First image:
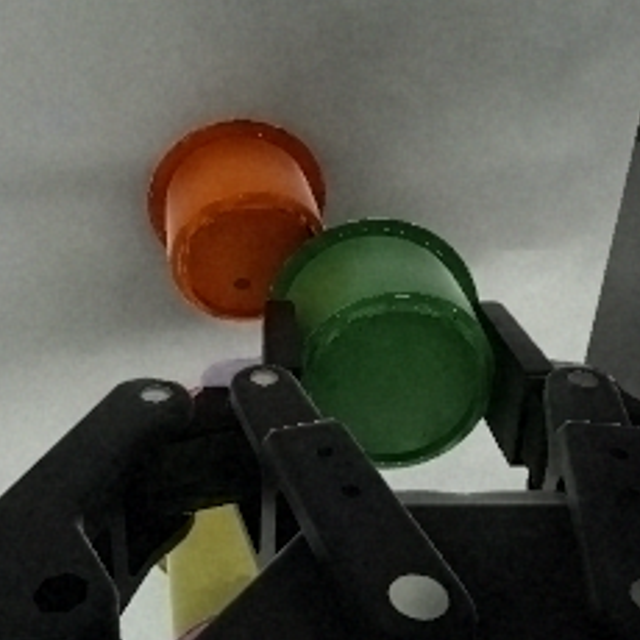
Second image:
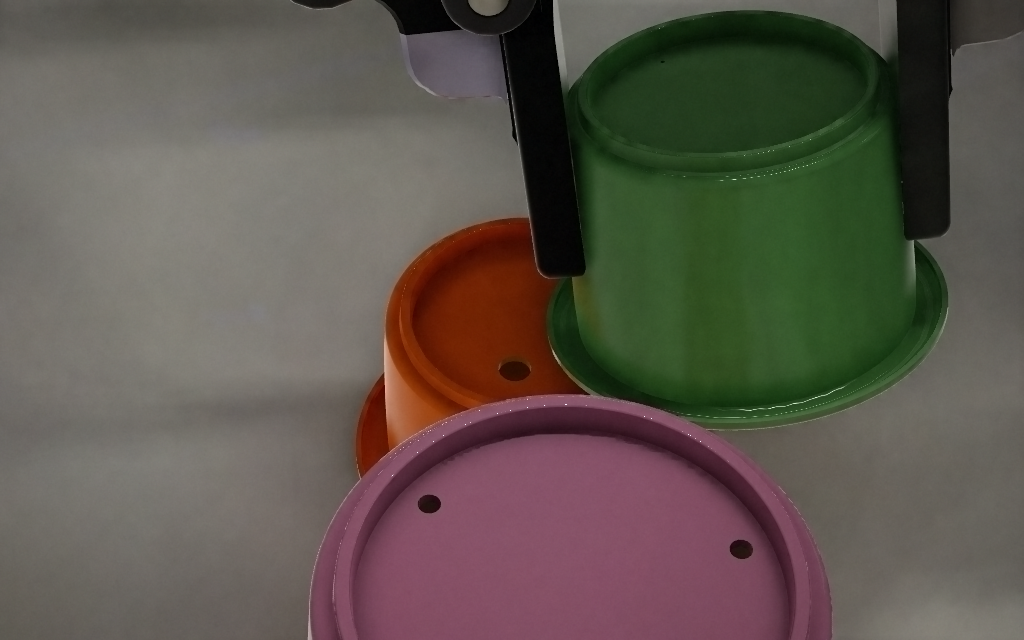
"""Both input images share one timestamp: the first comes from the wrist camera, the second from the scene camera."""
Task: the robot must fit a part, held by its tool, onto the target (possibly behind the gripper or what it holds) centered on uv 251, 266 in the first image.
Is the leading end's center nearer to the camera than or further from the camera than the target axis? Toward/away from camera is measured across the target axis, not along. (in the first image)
Further

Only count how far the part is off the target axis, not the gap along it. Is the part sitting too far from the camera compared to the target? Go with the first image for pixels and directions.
Yes

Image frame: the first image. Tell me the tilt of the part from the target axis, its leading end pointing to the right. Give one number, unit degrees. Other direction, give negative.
2.5

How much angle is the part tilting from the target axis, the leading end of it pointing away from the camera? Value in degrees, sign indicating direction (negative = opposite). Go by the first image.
17.4

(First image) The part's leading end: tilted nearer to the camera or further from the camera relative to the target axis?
Further
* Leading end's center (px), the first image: (370, 319)
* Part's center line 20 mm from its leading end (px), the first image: (383, 354)
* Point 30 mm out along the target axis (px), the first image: (268, 344)
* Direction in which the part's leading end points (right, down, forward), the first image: [-0.03, -0.39, 0.92]
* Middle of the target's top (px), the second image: (527, 309)
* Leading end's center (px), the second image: (746, 315)
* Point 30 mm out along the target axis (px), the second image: (532, 164)
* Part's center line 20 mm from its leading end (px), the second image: (736, 191)
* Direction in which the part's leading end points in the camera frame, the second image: [0.12, 0.82, 0.55]
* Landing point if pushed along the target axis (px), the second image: (738, 367)
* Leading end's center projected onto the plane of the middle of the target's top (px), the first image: (359, 292)

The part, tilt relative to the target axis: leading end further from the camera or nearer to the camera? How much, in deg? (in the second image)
14.9 deg nearer

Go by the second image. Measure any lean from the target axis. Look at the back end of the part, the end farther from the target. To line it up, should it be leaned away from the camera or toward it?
Toward it
